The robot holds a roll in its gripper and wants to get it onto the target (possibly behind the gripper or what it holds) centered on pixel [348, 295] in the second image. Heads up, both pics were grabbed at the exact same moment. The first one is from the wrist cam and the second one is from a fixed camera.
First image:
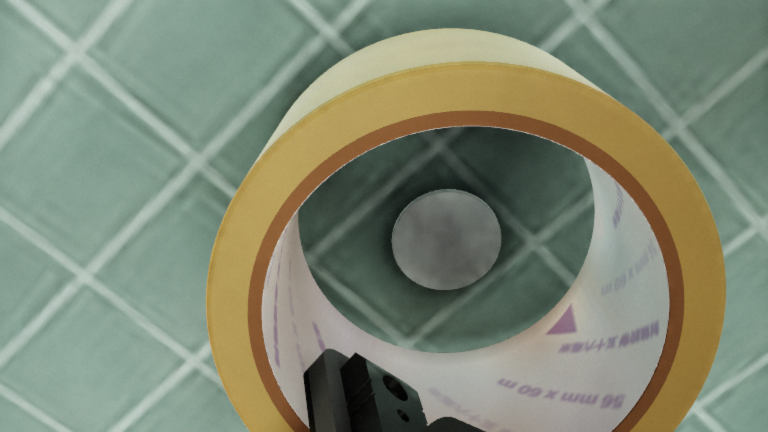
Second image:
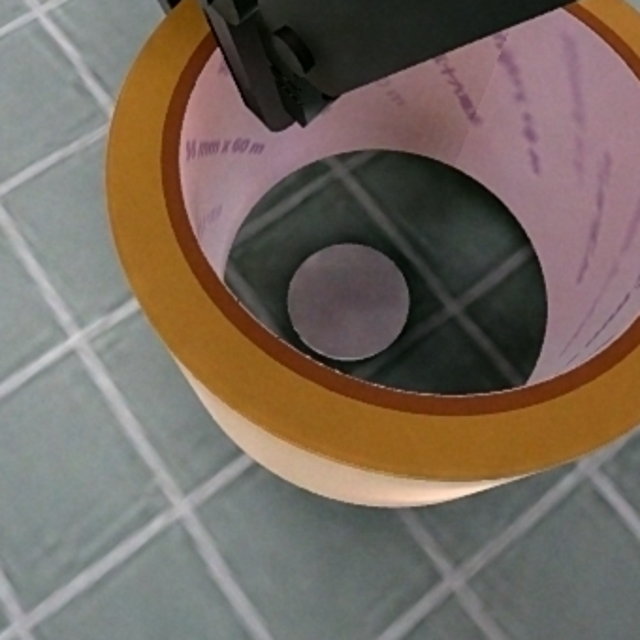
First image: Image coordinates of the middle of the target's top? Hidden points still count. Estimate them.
(447, 245)

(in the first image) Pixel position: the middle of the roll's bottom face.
(445, 222)

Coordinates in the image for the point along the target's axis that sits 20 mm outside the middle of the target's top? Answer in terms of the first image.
(456, 282)

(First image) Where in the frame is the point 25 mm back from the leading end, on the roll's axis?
(452, 261)

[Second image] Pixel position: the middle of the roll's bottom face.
(388, 288)

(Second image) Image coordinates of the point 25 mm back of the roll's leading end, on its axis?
(405, 238)

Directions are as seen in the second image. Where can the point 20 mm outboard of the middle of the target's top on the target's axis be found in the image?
(348, 262)

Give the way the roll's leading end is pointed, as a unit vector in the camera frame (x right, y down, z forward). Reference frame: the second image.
[-0.09, 0.36, 0.93]

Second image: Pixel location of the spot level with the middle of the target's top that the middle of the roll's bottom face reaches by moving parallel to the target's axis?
(387, 295)

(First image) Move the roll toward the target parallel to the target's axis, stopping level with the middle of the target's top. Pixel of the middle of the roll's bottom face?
(443, 214)

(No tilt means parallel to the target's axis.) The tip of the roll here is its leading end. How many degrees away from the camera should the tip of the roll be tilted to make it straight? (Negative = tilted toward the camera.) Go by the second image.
2°

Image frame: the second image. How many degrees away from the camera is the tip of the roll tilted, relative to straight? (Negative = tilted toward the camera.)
-2°

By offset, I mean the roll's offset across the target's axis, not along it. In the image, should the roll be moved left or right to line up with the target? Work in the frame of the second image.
Left

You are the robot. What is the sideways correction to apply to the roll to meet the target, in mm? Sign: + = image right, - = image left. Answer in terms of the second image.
-8.9 mm

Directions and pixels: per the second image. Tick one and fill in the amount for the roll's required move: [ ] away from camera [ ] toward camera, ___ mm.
Toward camera, 0.8 mm

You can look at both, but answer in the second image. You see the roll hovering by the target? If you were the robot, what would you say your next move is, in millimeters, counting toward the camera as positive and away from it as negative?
+0.8 mm

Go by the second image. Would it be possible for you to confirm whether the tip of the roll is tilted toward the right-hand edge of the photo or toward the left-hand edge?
It is tilted toward the left-hand edge.

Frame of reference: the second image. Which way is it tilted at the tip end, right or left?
left
